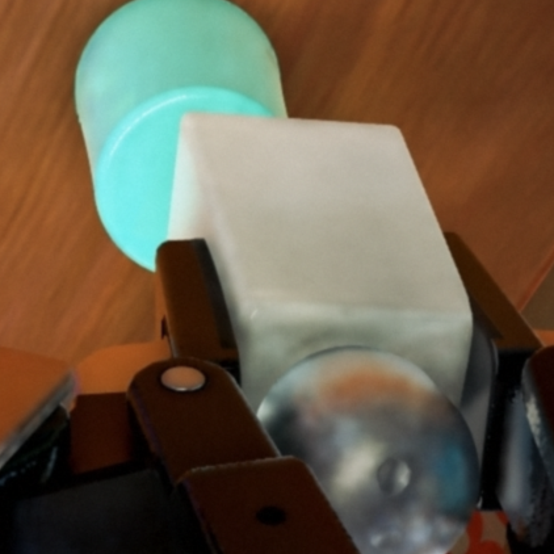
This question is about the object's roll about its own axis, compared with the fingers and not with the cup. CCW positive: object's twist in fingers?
-5.9°
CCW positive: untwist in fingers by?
+5.9°
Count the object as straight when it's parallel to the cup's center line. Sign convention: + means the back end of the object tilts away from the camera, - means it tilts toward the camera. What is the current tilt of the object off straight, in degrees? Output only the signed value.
+3.7
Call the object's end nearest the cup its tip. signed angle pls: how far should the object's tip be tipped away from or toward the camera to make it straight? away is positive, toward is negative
+3.7°
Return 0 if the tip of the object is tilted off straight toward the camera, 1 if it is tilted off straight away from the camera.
0
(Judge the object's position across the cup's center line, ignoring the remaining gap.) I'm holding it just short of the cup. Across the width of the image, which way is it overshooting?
To the right.
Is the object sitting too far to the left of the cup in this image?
No
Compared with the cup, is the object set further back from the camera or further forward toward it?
Further forward
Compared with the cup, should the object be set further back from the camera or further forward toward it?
Further back
